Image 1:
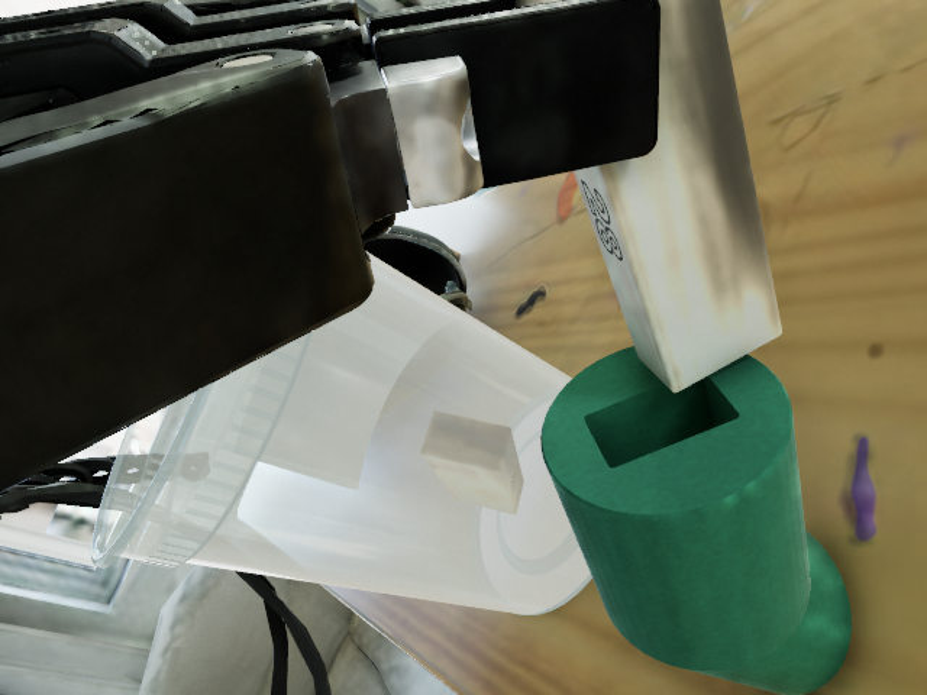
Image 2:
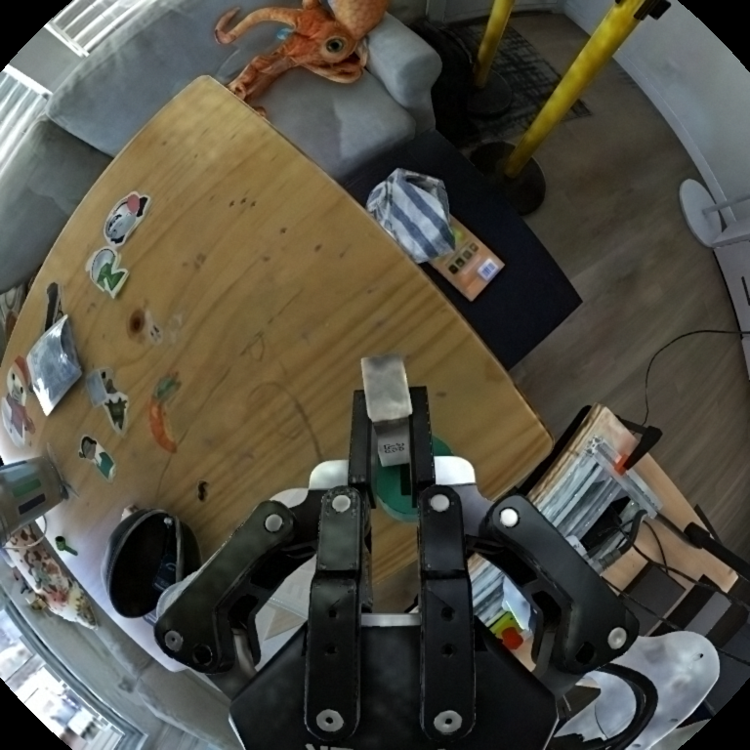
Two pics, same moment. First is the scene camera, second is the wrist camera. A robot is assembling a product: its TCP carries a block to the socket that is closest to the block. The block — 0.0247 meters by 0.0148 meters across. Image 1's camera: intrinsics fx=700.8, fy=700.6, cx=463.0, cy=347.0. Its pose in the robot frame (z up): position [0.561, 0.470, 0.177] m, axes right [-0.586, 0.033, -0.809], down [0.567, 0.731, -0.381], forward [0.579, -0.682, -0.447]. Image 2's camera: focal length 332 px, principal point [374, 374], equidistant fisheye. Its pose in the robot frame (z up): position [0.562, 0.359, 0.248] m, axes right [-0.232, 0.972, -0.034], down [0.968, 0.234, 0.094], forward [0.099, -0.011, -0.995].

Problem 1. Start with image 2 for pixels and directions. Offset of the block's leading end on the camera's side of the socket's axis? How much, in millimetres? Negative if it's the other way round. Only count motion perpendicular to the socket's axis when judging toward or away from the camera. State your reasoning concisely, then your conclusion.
Image 2: leading end at [392, 443], socket at [414, 471]
Image 1: leading end at [708, 347], socket at [657, 416]
Let g be the gap along the axis, d the offset away from image 2's camera, and s the offset to the right in image 2
s ≈ -12.3 mm
In image 2 it looks 13.4 mm out along the axis: 0.23 g + 0.96 d + 0.14 s = 13.4
In image 1 it looks 11.4 mm out along the axis: 0.71 g + 0.12 d - 0.69 s = 11.4
Solving: g = 1.5 mm, d = 15.4 mm
Final answer: -15.4

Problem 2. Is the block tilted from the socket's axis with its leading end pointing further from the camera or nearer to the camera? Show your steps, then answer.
Leading end at [392, 443]
50 mm back along its center line: [388, 411]
If it were straight, that would be at [389, 405]
The difference has a component of 6.3 px nearer to the camera
At about 2.23 px/mm, that's 6.3 / 2.23 = 2.8 mm
Its tail end leans asin(2.8 / 50) = 3° that way, so its leading end points further from the camera
Final answer: further

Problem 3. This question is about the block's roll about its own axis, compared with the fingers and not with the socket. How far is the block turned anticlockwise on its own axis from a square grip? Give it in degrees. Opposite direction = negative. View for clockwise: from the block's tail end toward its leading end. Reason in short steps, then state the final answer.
Across its leading end, its midline runs from [379, 445] to [405, 441]
Square in the fingers, that would run from [379, 443] to [406, 442]
So it's rolled about 7° anticlockwise
Final answer: 7

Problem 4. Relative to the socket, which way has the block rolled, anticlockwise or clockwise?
anticlockwise

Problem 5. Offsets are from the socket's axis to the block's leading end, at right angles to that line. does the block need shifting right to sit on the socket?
yes
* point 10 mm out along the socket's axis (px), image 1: [647, 378]
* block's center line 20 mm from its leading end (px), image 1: [686, 268]
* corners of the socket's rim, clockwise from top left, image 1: [582, 416], [701, 368], [741, 416], [610, 469]
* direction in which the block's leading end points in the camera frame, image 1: [0.39, 0.73, 0.55]
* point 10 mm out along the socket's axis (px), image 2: [415, 467]
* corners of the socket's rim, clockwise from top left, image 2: [399, 449], [427, 448], [431, 494], [401, 495]
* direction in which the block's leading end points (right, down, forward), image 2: [0.08, 0.45, 0.89]
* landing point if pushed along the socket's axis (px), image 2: [392, 444]
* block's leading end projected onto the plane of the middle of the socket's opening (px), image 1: [709, 352]

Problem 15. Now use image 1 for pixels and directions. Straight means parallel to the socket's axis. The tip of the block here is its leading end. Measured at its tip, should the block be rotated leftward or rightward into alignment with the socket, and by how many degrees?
Leftward, 3°

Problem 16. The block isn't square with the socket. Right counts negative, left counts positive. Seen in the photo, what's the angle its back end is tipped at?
3°
